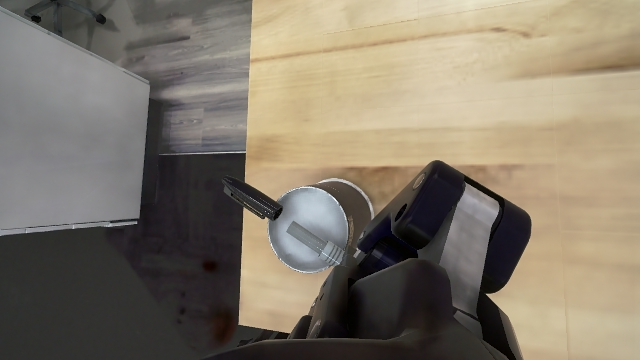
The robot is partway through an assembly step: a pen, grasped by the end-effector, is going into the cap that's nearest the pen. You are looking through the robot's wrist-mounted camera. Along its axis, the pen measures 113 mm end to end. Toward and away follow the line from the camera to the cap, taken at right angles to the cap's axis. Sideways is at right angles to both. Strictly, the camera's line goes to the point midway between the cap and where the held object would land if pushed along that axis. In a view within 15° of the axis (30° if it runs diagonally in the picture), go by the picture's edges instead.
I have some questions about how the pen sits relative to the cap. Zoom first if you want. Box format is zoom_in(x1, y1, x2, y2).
zoom_in(240, 170, 340, 270)
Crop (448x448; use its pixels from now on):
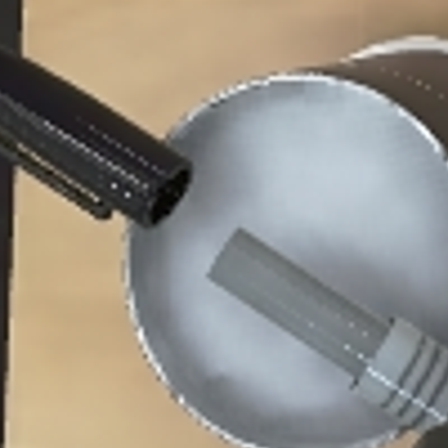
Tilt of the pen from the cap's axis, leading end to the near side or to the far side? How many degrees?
Near side, 10°
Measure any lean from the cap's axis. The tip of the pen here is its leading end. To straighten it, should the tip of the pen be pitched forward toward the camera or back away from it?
The tip should be pitched back away from the camera.
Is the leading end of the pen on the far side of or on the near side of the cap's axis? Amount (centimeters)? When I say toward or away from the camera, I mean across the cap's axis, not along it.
Hard to tell from this view: somewhere between 1.00 cm to the near side and 0.00 cm. A closer look or another angle would help.
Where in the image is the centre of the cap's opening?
(169, 195)
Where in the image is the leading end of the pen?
(223, 251)
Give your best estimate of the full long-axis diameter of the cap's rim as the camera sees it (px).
67 px
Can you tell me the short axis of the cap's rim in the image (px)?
21 px
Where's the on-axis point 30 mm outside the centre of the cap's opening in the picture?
(327, 300)
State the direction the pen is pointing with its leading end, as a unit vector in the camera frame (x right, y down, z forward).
[-0.84, -0.54, 0.09]
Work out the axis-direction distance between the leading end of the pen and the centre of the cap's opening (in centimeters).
1.38 cm
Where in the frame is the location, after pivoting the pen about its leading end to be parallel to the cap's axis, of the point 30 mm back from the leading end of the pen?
(394, 365)
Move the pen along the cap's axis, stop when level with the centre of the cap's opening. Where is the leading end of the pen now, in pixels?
(149, 202)
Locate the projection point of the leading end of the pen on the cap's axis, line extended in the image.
(240, 242)
